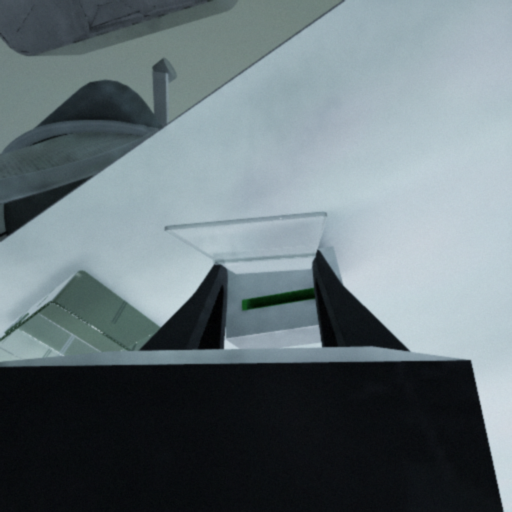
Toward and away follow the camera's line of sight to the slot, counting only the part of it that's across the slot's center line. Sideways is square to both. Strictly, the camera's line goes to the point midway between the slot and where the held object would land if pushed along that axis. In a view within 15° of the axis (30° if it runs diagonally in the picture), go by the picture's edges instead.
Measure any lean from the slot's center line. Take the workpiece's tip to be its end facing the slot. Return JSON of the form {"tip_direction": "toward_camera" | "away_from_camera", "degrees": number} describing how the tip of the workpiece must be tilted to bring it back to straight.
{"tip_direction": "toward_camera", "degrees": 20}
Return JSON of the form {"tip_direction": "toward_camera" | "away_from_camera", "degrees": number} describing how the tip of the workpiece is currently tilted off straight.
{"tip_direction": "away_from_camera", "degrees": 20}
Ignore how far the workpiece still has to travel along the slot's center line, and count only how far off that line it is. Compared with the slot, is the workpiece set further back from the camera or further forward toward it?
Further back
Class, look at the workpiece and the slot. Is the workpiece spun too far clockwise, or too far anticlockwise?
clockwise
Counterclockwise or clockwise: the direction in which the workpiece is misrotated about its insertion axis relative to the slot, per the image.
clockwise
